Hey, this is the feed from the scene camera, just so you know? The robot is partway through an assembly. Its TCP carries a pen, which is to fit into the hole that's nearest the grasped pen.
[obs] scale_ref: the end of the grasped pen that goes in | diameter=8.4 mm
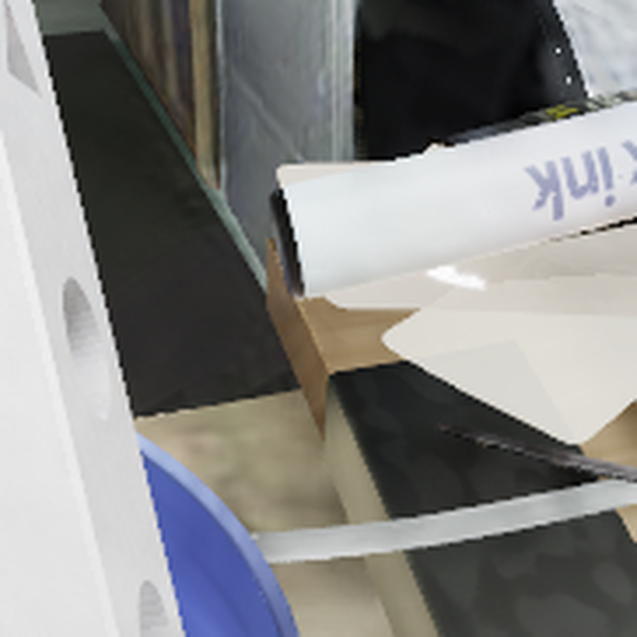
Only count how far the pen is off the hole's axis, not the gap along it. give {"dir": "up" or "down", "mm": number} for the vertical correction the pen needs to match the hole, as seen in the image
{"dir": "down", "mm": 4}
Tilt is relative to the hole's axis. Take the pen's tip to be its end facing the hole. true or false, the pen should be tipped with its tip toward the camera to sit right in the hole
false
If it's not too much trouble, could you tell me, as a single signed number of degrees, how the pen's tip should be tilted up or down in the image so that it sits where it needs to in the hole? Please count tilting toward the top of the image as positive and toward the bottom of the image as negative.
-3°
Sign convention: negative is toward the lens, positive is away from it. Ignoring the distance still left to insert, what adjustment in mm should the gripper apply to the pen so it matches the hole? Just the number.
-2
